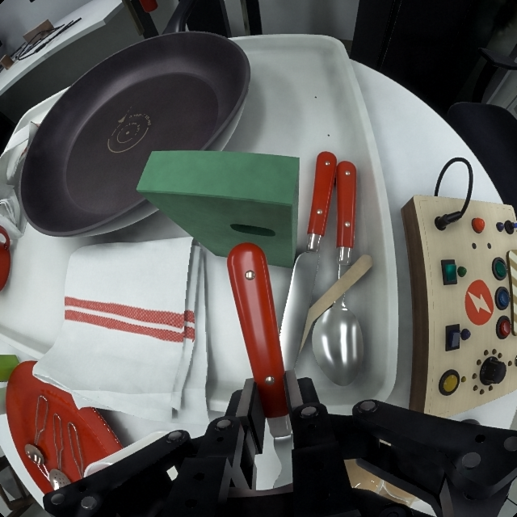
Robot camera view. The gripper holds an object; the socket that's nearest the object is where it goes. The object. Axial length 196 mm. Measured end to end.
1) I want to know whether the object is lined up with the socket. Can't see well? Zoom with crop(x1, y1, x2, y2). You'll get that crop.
crop(130, 160, 330, 360)
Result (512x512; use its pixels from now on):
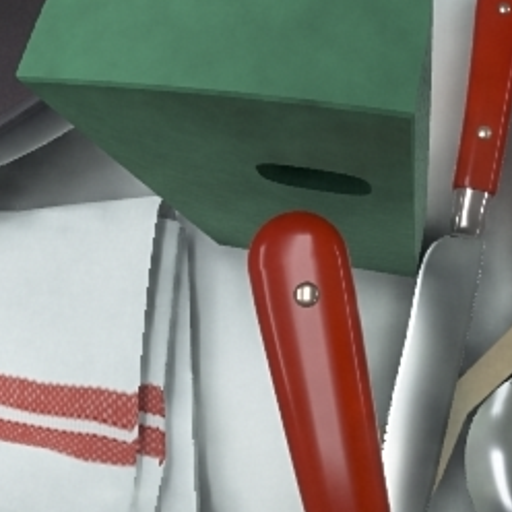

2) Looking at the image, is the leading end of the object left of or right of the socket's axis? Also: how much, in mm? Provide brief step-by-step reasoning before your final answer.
Leading end at [288, 213], socket at [313, 179]
Gap along the axis ≈ 6.9 mm
Pushed straight in, it lands at [296, 179]
Its miss has a component of 16.8 px left
Scale that way ≈ 5.16 px/mm
Offset = 16.8 / 5.16 = 3.3 mm
Answer: left, 3.3 mm

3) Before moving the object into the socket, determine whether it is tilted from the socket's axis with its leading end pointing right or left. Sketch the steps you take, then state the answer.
Leading end at [288, 213]
50 mm back along its center line: [340, 471]
If it were straight, that would be at [234, 470]
The difference has a component of 103.7 px right
At about 5.4 px/mm, that's 103.7 / 5.4 = 19.2 mm
Its back end leans asin(19.2 / 50) = 23° that way, so its leading end points left
Answer: left

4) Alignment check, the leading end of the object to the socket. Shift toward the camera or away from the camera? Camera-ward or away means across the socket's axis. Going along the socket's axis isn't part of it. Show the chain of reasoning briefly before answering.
Leading end at [288, 213], socket at [313, 179]
Gap along the axis ≈ 6.9 mm
Pushed straight in, it lands at [296, 179]
Its miss has a component of 3.5 px away from the camera
Scale that way ≈ 1.53 px/mm
Offset = 3.5 / 1.53 = 2.3 mm
Answer: toward

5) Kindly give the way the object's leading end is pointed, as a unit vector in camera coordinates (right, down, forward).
[-0.20, -0.96, 0.19]

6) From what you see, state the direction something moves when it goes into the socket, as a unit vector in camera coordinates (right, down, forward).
[0.20, -0.96, 0.20]

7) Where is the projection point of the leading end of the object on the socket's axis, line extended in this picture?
[306, 214]
